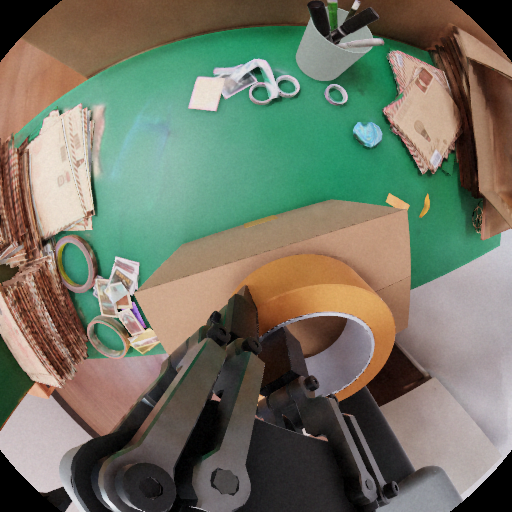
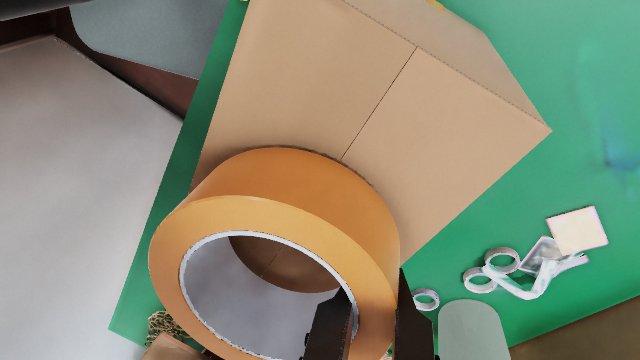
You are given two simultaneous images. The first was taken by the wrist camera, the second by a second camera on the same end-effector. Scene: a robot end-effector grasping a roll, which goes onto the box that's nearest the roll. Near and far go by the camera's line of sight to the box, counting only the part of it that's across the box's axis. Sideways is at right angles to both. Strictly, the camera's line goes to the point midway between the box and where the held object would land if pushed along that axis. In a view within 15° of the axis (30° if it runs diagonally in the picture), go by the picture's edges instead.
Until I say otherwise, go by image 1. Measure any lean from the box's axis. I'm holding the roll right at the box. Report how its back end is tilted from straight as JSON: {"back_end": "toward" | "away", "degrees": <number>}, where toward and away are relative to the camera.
{"back_end": "away", "degrees": 1.9}
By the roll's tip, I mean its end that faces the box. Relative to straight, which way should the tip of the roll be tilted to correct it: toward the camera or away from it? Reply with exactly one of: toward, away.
away
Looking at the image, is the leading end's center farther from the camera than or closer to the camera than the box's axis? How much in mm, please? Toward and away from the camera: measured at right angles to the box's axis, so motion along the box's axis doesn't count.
2 mm closer
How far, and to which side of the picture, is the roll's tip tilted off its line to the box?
5.1° to the right
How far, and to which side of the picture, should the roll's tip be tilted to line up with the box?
5.1° to the left
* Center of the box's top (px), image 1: (297, 321)
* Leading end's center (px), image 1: (299, 324)
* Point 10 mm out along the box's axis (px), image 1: (300, 328)
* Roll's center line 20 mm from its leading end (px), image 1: (305, 342)
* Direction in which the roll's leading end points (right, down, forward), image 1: [-0.02, -0.34, 0.94]
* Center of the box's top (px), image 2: (293, 228)
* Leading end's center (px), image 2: (293, 241)
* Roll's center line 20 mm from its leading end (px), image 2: (281, 268)
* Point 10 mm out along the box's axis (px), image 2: (288, 241)
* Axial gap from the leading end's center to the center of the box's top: 8 mm
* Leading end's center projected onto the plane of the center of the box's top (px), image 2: (297, 231)
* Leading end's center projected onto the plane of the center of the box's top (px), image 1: (297, 318)
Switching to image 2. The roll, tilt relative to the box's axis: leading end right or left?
Right
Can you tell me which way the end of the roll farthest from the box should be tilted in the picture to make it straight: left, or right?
Right
